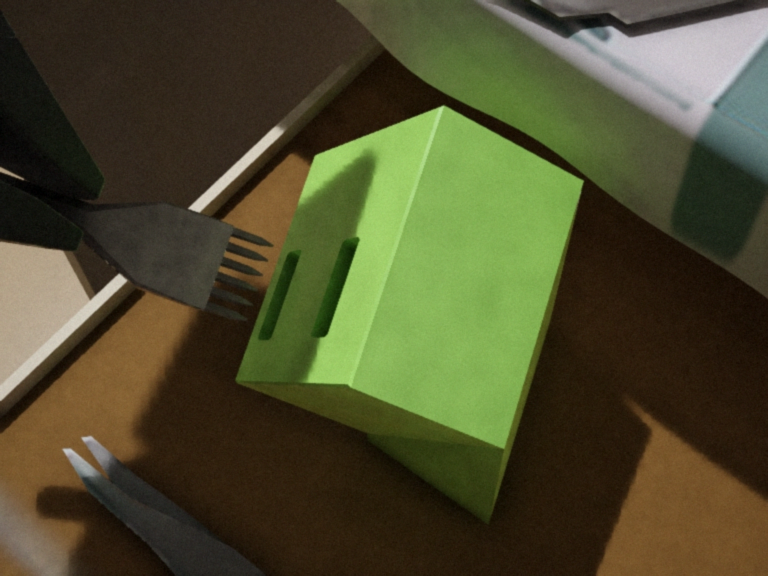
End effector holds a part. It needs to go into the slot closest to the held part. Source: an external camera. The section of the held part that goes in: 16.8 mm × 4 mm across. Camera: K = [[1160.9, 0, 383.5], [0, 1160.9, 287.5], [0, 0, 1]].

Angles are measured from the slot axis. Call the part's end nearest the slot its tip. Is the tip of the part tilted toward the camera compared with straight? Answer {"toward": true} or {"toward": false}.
{"toward": true}

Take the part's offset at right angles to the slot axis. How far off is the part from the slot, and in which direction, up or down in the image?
4.8 mm down

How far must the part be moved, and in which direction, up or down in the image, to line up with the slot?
4.8 mm up

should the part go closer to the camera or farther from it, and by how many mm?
farther from the camera, 1.6 mm

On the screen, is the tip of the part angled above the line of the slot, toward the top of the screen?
Yes
